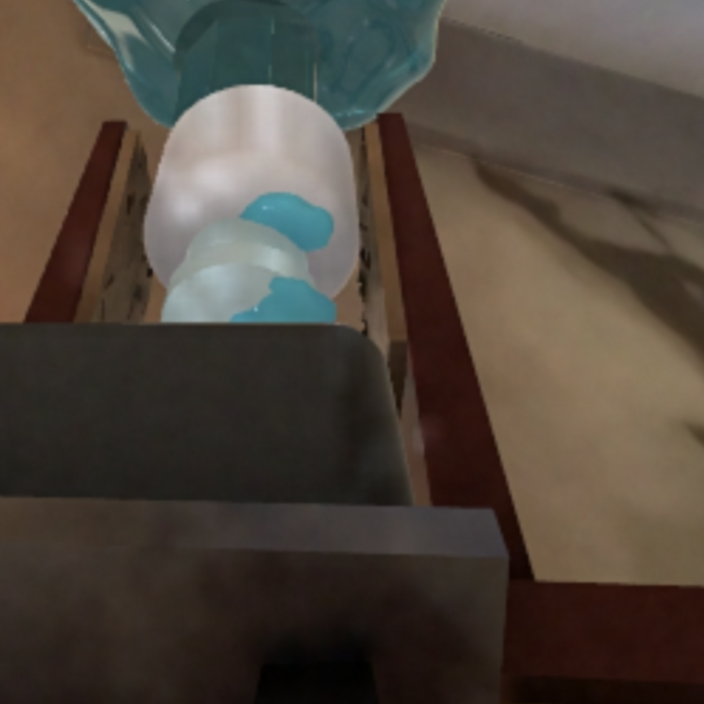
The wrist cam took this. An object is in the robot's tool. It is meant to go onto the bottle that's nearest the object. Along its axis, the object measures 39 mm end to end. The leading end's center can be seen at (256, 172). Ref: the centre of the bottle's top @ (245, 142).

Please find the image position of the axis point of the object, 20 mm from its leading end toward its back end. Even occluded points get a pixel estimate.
(250, 242)

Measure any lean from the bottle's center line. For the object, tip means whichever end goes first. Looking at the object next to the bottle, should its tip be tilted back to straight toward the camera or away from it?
Its tip should be tilted back toward the camera.

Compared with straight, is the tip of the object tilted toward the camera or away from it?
The tip is tilted 14° away from the camera.

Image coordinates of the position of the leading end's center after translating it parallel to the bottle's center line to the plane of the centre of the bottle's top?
(258, 142)

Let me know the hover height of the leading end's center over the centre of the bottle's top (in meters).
0.0075

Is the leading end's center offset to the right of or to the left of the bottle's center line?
right

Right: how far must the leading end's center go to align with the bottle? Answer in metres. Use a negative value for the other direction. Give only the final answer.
-0.0021
